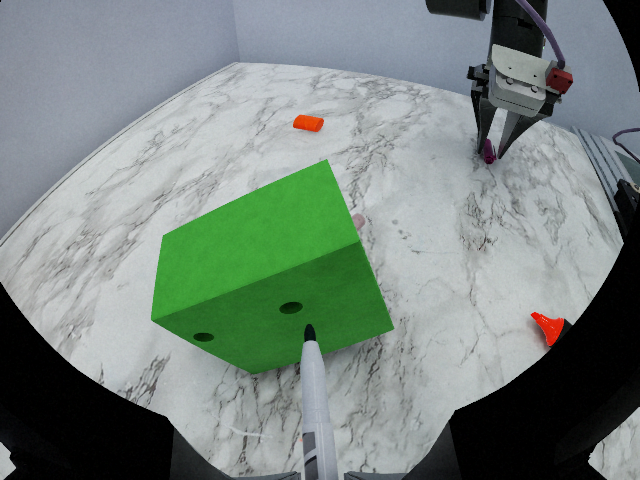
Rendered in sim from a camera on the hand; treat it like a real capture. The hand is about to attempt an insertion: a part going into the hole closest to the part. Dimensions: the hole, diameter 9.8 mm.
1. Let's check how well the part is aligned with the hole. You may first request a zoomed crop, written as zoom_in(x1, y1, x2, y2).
zoom_in(250, 290, 370, 410)
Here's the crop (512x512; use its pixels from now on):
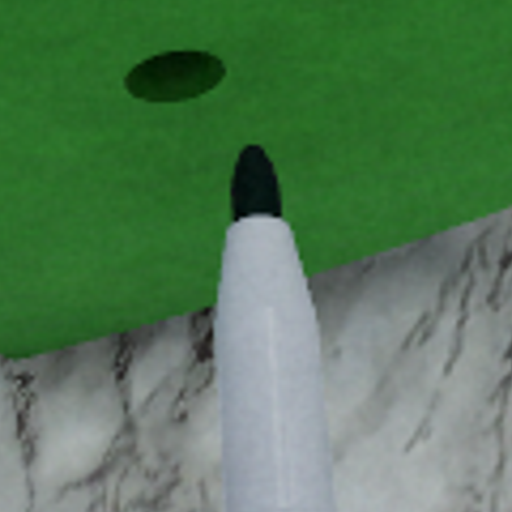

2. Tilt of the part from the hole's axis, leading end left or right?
right

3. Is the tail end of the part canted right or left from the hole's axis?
left

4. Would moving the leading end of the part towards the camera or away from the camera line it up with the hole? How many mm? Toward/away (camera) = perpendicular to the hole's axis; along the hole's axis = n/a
1.3 mm away

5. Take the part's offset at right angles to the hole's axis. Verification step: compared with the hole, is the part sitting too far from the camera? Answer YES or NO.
NO
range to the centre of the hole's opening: 12.8 cm
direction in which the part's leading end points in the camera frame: [-0.08, -0.69, 0.71]

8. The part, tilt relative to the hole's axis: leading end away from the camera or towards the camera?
away
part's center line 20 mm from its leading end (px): (267, 346)
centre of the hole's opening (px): (175, 77)
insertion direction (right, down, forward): [-0.20, -0.73, 0.65]
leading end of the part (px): (251, 144)
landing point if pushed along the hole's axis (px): (234, 59)
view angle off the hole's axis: 60.2°
